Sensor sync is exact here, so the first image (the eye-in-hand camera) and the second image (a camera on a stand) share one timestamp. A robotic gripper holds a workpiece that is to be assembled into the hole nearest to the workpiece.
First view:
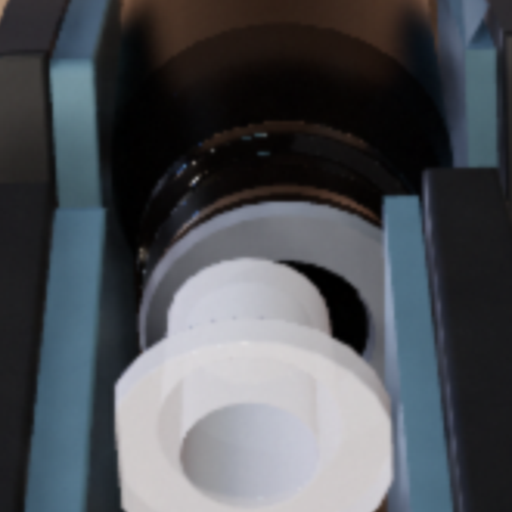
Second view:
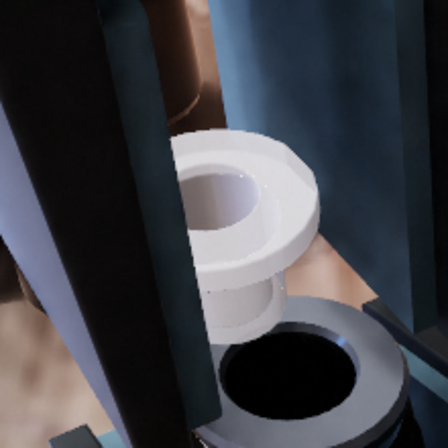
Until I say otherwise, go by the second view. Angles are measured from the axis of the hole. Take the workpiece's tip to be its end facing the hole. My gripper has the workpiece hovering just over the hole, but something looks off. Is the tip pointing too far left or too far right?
Too far left.
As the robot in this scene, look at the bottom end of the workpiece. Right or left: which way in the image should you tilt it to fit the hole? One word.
right
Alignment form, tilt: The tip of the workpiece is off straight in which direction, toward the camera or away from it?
The tip is off straight by 5° away from the camera.
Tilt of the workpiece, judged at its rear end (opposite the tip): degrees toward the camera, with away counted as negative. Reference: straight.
5°
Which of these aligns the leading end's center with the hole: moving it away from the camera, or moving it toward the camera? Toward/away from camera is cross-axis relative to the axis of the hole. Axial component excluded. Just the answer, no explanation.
Toward
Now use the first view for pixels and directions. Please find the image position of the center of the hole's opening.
(286, 336)
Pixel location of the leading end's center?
(248, 321)
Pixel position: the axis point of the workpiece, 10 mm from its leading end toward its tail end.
(249, 429)
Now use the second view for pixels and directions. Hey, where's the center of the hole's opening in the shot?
(288, 369)
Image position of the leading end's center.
(226, 301)
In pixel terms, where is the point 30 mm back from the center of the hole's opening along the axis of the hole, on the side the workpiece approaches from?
(229, 77)
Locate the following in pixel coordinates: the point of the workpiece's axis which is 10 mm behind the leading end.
(211, 217)
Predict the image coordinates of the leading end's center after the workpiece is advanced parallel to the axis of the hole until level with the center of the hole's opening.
(236, 346)
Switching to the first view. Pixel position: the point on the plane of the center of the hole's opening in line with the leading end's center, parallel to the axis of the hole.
(248, 275)
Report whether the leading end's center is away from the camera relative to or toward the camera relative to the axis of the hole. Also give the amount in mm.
Toward, 4.7 mm
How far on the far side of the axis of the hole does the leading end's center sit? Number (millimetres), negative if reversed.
-4.7
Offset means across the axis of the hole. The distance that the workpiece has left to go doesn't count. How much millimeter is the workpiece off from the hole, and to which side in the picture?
2.4 mm to the left
